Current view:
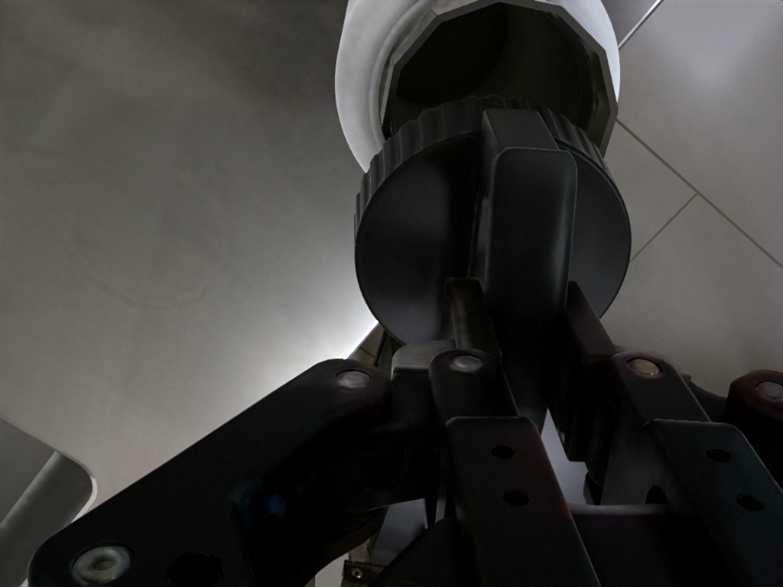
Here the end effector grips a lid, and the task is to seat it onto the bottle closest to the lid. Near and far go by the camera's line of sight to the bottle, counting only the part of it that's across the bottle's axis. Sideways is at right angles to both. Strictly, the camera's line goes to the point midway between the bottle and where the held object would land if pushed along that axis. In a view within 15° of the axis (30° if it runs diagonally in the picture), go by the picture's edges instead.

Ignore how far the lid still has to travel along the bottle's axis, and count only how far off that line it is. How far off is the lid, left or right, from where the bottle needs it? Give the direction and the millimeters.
17 mm left

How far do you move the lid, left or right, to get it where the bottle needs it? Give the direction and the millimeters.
17 mm right

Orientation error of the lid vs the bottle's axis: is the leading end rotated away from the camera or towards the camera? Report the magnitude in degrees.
Towards, 6°

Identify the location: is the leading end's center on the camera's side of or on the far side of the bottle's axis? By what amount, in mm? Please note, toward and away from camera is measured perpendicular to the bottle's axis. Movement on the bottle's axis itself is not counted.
Far side, 19 mm

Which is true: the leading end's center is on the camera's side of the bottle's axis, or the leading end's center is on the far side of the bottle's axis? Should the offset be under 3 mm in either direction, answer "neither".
Far side

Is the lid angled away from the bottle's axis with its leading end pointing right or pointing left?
Right

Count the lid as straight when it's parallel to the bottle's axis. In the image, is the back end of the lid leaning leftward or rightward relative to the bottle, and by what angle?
Leftward, 5°

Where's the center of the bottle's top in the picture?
[500, 120]

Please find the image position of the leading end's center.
[483, 221]

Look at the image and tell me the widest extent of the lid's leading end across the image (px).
261 px

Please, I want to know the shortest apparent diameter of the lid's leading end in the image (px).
228 px

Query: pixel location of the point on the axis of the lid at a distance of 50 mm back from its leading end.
[508, 328]

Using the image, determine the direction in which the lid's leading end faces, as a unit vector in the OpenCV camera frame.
[-0.01, -0.54, 0.84]

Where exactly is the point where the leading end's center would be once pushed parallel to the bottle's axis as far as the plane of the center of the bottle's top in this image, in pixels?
[478, 210]

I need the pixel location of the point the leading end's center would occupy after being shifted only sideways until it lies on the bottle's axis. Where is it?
[505, 127]
